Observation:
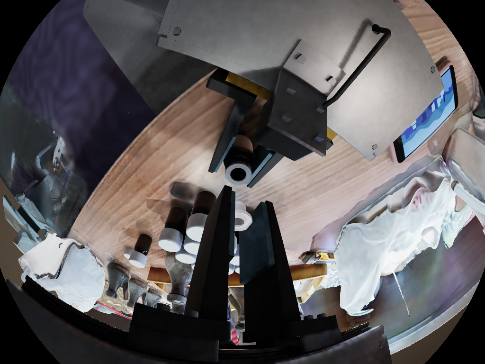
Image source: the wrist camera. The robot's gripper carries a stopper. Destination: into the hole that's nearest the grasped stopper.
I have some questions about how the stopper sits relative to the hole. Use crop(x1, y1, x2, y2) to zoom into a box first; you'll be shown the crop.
crop(200, 140, 300, 240)
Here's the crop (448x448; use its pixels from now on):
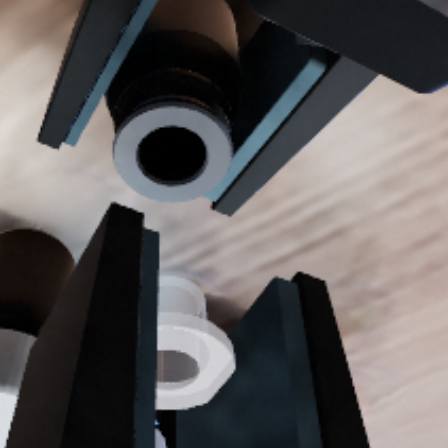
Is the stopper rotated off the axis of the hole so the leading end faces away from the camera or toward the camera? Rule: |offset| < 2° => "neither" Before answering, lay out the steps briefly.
Leading end at [168, 301]
10 mm back along its center line: [167, 356]
If it were straight, that would be at [167, 356]
The difference has a component of 0.1 px away from the camera
At about 5.03 px/mm, that's 0.1 / 5.03 = 0.0 mm
Its back end leans asin(0.0 / 10) = 0° that way
So: neither
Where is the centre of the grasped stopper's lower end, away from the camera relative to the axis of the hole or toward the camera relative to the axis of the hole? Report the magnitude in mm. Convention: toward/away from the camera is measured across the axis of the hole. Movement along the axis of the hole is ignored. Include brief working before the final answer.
Leading end at [168, 301], hole at [172, 156]
Gap along the axis ≈ 25.8 mm
Pushed straight in, it lands at [170, 186]
Its miss has a component of 30.3 px away from the camera
Scale that way ≈ 5.05 px/mm
Offset = 30.3 / 5.05 = 6.0 mm
So: Away, 6.0 mm
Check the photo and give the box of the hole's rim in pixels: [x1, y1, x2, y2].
[137, 127, 206, 184]
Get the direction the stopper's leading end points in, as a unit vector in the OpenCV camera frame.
[-0.01, -0.61, 0.79]
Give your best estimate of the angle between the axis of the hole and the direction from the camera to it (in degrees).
35°
